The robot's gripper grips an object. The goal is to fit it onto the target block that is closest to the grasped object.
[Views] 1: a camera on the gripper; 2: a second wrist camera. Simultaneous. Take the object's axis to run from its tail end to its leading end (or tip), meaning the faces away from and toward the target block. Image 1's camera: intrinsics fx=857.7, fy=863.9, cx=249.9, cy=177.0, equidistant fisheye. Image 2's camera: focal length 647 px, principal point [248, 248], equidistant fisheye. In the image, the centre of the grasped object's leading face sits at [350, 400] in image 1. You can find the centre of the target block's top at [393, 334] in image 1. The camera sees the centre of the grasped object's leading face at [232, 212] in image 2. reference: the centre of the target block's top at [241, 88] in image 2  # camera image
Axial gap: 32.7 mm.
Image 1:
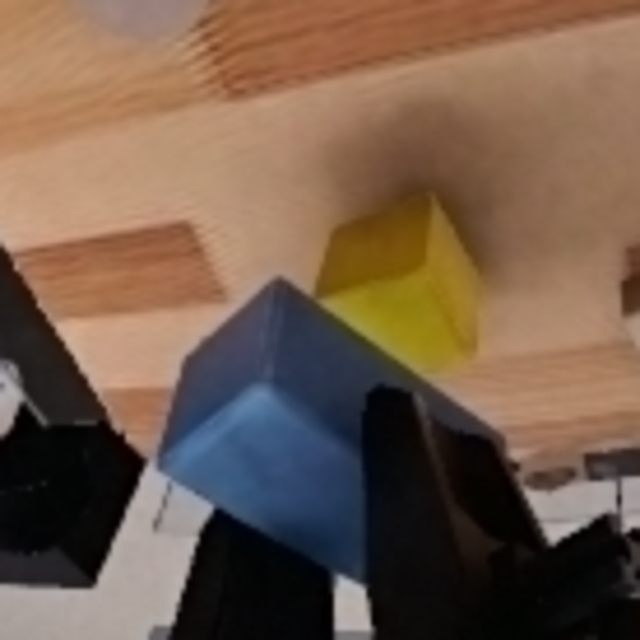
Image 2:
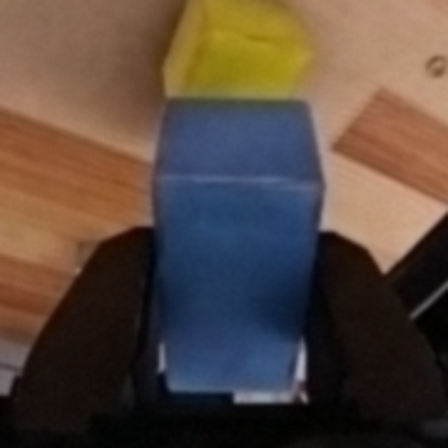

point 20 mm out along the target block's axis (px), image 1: [380, 399]
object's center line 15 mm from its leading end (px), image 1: [347, 459]
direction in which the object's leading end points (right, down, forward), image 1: [0.12, -0.51, 0.85]
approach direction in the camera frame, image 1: [0.25, -0.55, 0.79]
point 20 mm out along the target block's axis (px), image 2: [255, 134]
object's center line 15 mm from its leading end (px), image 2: [233, 258]
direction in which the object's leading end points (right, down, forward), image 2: [-0.03, -0.68, 0.73]
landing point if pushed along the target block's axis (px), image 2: [214, 128]
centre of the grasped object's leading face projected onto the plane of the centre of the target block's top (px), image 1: [375, 289]

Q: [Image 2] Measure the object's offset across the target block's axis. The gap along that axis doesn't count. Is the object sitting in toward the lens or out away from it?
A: out

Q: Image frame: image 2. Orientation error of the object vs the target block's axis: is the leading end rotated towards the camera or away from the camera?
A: away

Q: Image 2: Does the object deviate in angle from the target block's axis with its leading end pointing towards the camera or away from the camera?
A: away

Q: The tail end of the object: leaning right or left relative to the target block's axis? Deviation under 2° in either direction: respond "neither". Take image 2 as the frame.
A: left

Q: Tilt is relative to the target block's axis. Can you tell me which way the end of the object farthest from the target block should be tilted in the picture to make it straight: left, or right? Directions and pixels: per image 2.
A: Right

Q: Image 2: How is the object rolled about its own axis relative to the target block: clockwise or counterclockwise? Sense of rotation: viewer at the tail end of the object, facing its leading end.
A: counterclockwise

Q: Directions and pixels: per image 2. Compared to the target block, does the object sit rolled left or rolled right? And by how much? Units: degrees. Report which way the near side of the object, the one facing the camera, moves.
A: 19° left
